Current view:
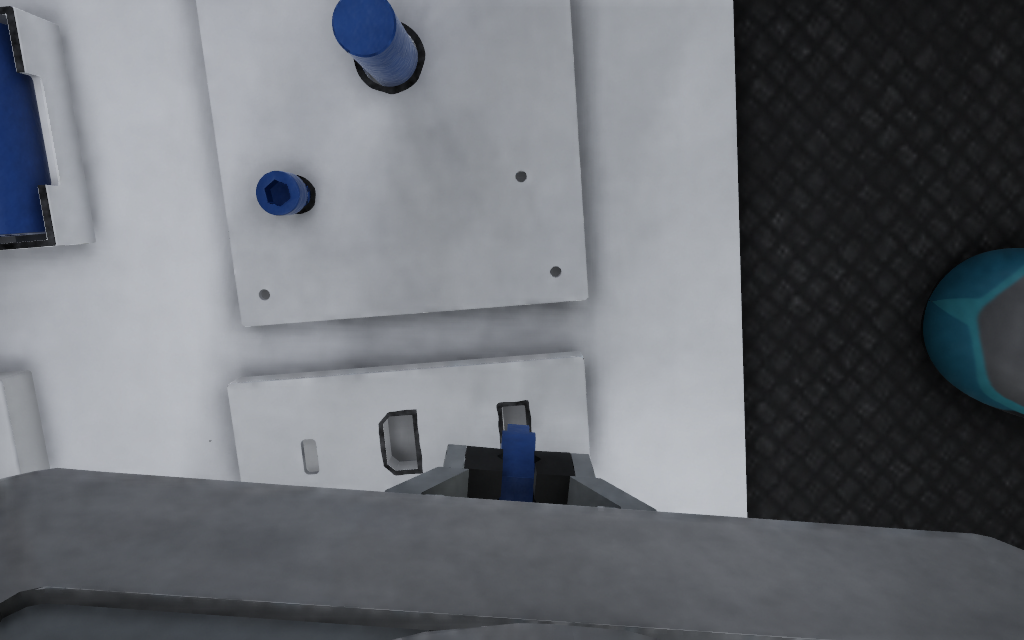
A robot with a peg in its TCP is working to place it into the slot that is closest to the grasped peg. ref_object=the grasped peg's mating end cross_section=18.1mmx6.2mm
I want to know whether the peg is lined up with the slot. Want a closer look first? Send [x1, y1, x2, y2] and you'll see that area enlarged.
[440, 370, 590, 520]
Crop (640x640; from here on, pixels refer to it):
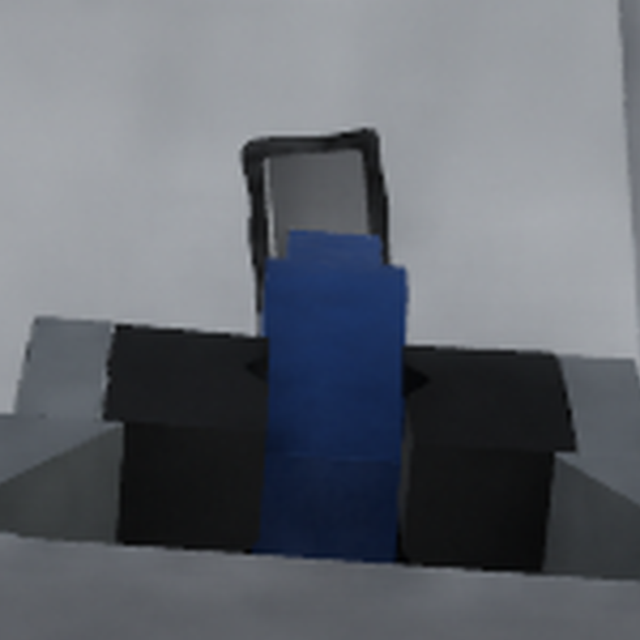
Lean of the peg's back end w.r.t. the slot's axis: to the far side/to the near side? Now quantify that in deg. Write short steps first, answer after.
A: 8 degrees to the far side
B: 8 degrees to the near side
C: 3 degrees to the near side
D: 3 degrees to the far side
If it were straight, the peg would be seen about 20° from end-on
It's seen about 23° from end-on
Its back end leans 23 - 20 = 3° to the far side, so its leading end points to the near side
Answer: D
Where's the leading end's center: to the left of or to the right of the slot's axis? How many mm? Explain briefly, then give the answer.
Leading end at [325, 358], slot at [322, 277]
Gap along the axis ≈ 21.8 mm
Pushed straight in, it lands at [322, 257]
Its miss has a component of 0.7 px right
Scale that way ≈ 13.41 px/mm
Offset = 0.7 / 13.41 = 0.1 mm
Answer: right, 0.1 mm
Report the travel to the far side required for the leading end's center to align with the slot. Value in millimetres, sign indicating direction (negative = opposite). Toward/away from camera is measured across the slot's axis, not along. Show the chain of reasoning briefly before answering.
Leading end at [325, 358], slot at [322, 277]
Gap along the axis ≈ 21.8 mm
Pushed straight in, it lands at [322, 257]
Its miss has a component of 20.7 px to the near side
Scale that way ≈ 12.9 px/mm
Offset = 20.7 / 12.9 = 1.6 mm
Answer: +1.6
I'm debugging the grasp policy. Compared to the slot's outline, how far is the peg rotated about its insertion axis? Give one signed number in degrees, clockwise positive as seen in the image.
8°
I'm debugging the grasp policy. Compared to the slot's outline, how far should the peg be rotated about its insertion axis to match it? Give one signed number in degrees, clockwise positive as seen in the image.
-8°
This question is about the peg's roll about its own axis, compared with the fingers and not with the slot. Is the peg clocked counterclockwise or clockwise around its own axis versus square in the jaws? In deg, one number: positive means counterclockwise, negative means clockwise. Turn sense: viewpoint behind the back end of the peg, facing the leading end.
+1
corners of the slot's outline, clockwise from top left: [262, 157], [363, 149], [382, 397], [281, 404]
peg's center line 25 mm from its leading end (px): [324, 529]
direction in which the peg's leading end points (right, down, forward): [0.01, -0.22, 0.98]
